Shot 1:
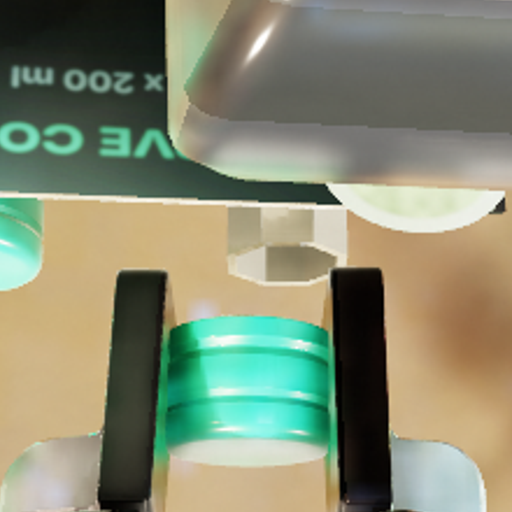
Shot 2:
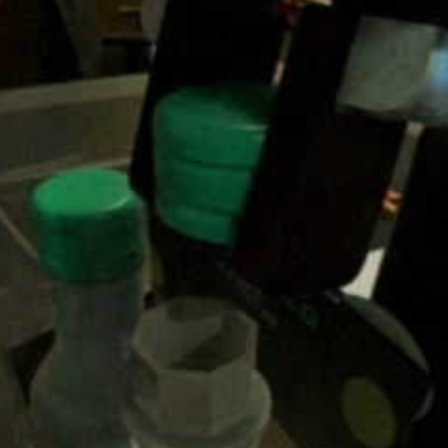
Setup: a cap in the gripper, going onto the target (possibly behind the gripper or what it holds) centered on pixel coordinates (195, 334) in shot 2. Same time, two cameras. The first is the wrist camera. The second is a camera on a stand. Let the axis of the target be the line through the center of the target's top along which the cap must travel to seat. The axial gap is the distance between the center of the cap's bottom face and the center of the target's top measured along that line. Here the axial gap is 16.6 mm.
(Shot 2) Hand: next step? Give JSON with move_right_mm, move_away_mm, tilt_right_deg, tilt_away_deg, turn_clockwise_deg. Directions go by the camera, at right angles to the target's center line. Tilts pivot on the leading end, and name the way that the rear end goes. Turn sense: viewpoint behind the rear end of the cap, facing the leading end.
{"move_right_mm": -6.0, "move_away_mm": -12.4, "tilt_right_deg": 1, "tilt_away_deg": 0, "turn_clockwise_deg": 0}
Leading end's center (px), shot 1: (248, 340)
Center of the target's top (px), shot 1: (286, 264)
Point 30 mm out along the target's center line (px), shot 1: (288, 447)
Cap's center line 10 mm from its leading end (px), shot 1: (247, 407)
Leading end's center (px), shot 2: (236, 203)
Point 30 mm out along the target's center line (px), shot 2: (195, 154)
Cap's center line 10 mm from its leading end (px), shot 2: (238, 144)
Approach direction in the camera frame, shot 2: [0.01, 0.88, 0.47]
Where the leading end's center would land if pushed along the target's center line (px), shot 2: (233, 288)
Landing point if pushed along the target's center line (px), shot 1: (248, 234)
